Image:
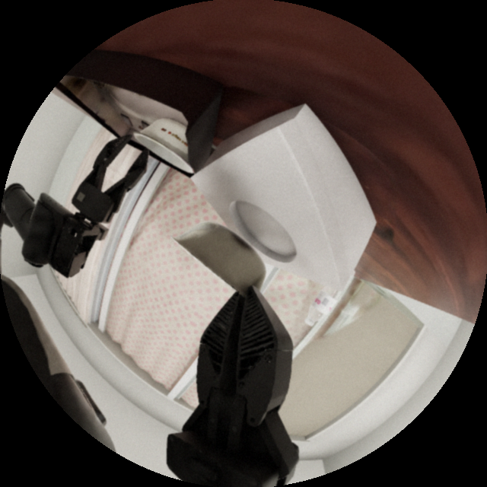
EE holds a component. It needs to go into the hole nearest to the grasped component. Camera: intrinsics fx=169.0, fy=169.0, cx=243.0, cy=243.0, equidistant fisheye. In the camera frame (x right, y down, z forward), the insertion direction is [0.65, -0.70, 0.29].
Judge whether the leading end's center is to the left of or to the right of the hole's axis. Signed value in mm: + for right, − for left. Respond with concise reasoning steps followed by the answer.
Leading end at [238, 243], hole at [260, 234]
Gap along the axis ≈ 21.1 mm
Pushed straight in, it lands at [251, 229]
Its miss has a component of 10.1 px left
Scale that way ≈ 0.95 px/mm
Offset = 10.1 / 0.95 = 10.6 mm
Answer: -10.6
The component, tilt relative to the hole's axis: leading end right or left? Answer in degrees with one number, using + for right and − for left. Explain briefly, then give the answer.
Leading end at [238, 243]
30 mm back along its center line: [220, 265]
If it were straight, that would be at [218, 264]
The difference has a component of 2.1 px right
At about 1.01 px/mm, that's 2.1 / 1.01 = 2.1 mm
Its tail end leans asin(2.1 / 30) = 4° that way, so its leading end points left
Answer: -4
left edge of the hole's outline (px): [229, 206]
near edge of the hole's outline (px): [276, 219]
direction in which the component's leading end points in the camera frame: [0.61, -0.75, 0.26]
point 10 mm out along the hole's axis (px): [254, 241]
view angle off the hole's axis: 67 degrees
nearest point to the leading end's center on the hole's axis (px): [247, 248]
